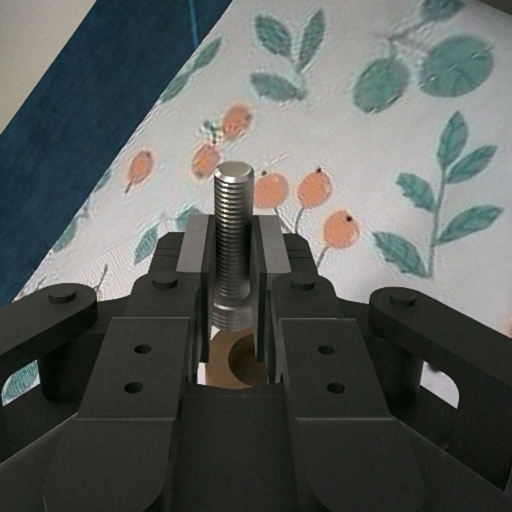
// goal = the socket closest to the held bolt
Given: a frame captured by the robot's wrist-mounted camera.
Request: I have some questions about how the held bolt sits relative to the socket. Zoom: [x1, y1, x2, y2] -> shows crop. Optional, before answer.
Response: [80, 100, 390, 410]
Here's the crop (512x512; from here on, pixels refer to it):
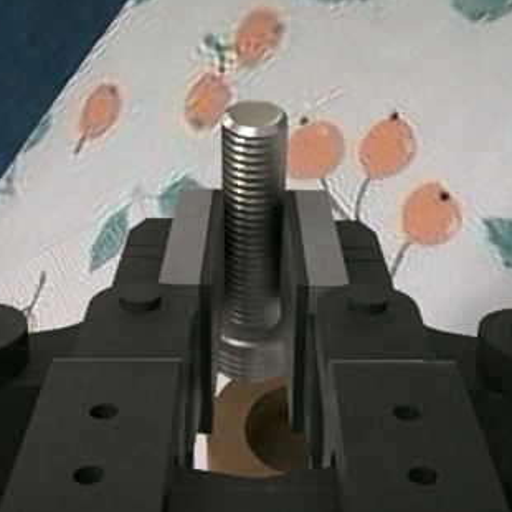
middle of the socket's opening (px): (297, 428)
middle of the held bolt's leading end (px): (251, 353)
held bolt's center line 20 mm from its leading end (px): (252, 267)
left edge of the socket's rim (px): (244, 425)
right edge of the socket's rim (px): (351, 431)
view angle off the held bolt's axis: 44 degrees
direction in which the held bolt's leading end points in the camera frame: [-0.04, 0.76, 0.65]
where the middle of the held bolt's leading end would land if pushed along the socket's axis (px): (249, 428)
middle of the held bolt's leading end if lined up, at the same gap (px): (305, 353)

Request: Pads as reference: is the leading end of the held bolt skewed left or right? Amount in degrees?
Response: 0 degrees

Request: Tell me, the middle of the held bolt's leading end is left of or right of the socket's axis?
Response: left

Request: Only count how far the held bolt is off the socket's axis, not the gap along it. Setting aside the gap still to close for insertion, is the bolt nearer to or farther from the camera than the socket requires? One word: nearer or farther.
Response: nearer

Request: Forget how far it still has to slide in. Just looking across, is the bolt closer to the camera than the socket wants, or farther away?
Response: closer

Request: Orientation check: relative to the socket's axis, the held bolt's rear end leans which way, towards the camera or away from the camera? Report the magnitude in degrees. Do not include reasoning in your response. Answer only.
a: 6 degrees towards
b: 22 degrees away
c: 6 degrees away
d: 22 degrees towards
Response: c

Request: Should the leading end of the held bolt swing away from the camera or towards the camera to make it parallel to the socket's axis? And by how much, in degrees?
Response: 6 degrees away

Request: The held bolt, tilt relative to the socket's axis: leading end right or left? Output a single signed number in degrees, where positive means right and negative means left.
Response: +1
